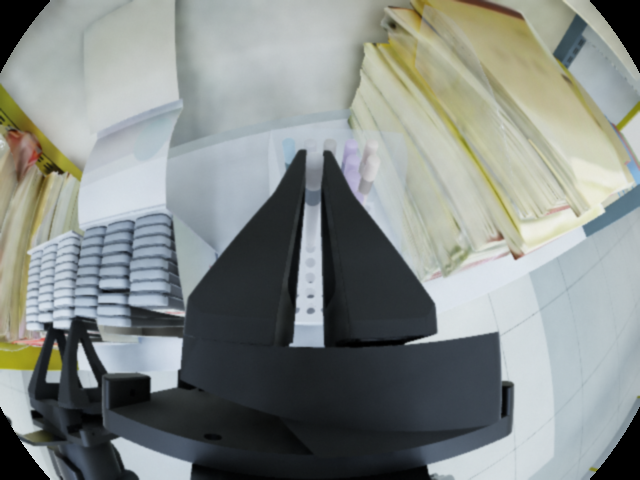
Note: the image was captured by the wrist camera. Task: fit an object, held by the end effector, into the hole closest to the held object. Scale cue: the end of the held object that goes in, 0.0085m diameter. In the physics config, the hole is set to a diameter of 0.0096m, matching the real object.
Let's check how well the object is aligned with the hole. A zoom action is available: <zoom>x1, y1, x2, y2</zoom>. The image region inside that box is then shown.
<zoom>260, 190, 360, 290</zoom>
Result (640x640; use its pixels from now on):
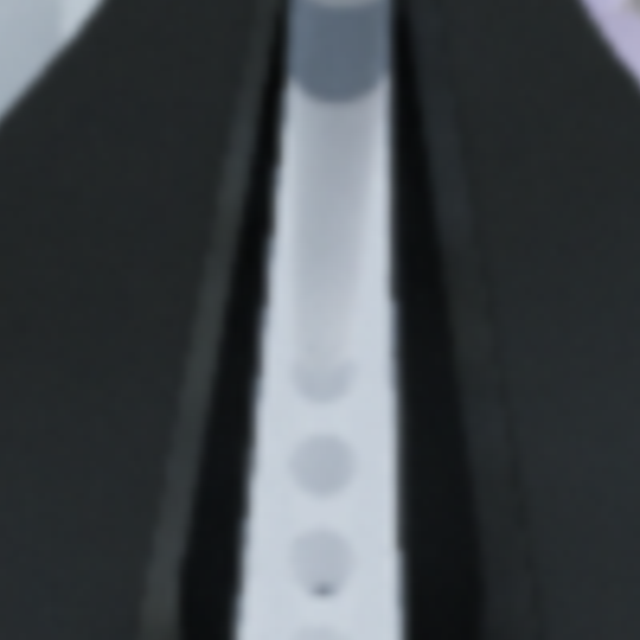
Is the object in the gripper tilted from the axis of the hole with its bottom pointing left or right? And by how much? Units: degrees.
Left, 1 degree
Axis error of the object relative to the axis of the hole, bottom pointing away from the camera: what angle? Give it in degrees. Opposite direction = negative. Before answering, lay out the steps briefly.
If it were straight, the object would be seen about 20° from end-on
It's seen about 14° from end-on
Its top leans 20 - 14 = 6° towards the camera, so its bottom points away from the camera
Answer: 6
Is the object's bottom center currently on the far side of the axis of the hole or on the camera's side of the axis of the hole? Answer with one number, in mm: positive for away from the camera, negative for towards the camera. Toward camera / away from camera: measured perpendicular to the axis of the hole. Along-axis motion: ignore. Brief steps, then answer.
Bottom at (321, 344), hole at (322, 371)
Gap along the axis ≈ 3.3 mm
Pushed straight in, it lands at (322, 352)
Its miss has a component of 18.9 px away from the camera
Scale that way ≈ 6.62 px/mm
Offset = 18.9 / 6.62 = 2.9 mm
Answer: 2.9
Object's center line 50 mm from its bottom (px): (327, 235)
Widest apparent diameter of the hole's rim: 68 px
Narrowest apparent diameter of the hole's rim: 64 px
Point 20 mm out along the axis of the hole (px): (320, 321)
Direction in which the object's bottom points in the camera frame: [-0.05, 0.26, 0.97]
